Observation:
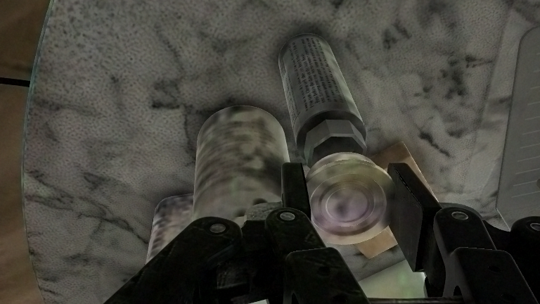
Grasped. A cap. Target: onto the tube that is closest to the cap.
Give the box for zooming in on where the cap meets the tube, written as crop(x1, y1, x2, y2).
crop(260, 100, 410, 250)
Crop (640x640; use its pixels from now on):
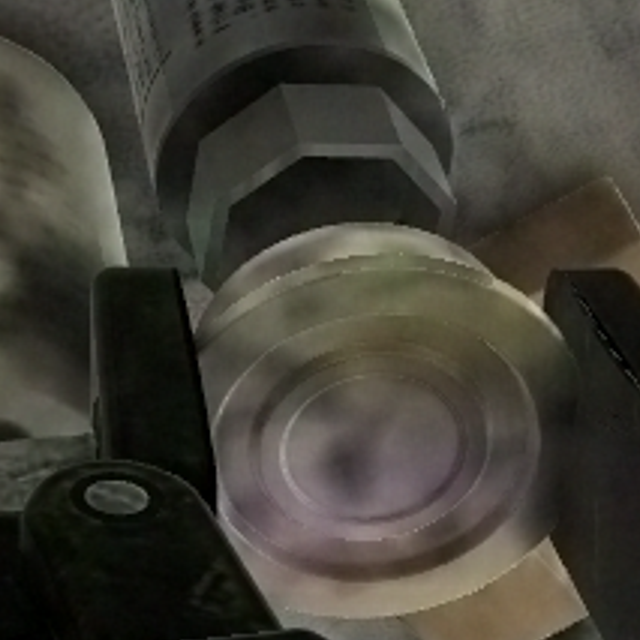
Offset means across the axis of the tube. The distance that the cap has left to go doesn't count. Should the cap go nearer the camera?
Yes
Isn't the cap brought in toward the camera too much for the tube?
No
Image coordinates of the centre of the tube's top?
(328, 243)
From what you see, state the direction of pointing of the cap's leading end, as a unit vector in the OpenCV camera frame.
[0.01, -0.51, 0.86]
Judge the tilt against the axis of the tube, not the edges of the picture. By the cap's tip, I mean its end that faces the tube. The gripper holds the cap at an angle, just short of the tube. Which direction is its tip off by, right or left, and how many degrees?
Right, 3 degrees
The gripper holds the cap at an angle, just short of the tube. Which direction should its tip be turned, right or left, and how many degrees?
Left, 3 degrees
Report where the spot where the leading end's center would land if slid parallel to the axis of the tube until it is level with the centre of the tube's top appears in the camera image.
(325, 275)
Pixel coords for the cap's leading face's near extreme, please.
(310, 227)
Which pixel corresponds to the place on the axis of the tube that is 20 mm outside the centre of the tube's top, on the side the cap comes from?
(377, 395)
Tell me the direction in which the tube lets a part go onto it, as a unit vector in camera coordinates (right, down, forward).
[-0.09, -0.61, 0.79]
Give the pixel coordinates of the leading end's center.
(353, 363)
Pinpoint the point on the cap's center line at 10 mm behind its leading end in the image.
(368, 432)
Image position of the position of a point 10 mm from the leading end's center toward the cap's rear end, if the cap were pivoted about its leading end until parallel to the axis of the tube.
(378, 444)
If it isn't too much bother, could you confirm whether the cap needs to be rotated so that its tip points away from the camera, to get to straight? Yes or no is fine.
No
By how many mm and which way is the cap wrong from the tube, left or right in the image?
1.1 mm left
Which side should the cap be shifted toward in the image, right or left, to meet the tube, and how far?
Right, 1.1 mm
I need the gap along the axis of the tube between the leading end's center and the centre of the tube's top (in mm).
12.0 mm
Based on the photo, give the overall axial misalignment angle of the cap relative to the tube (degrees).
9°
